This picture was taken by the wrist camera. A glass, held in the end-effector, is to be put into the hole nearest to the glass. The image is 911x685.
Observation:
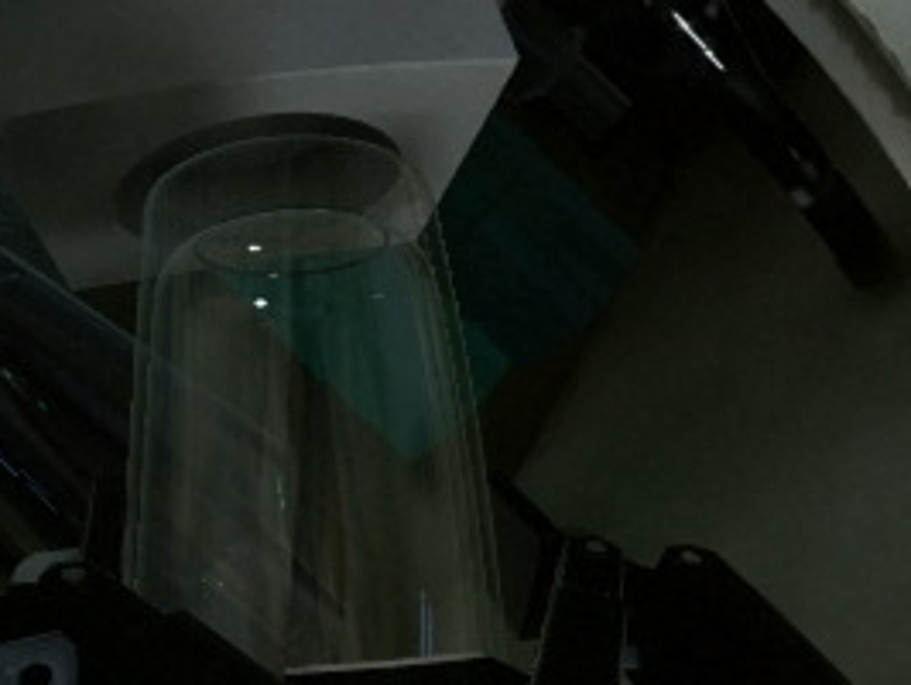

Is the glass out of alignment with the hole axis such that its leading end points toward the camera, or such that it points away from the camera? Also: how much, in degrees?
2° toward
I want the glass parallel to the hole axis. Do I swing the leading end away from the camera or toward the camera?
away
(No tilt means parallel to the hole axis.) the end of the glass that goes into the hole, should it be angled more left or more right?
left
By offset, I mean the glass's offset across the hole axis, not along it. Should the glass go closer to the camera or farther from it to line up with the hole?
Farther
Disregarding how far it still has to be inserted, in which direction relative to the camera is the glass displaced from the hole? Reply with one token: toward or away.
toward
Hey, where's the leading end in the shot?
[287, 193]
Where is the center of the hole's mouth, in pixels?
[258, 191]
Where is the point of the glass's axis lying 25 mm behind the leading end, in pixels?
[295, 300]
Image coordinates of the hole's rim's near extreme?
[239, 118]
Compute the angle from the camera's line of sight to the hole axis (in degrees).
64
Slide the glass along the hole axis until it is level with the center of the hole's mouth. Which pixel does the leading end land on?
[283, 176]
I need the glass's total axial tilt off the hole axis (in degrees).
7
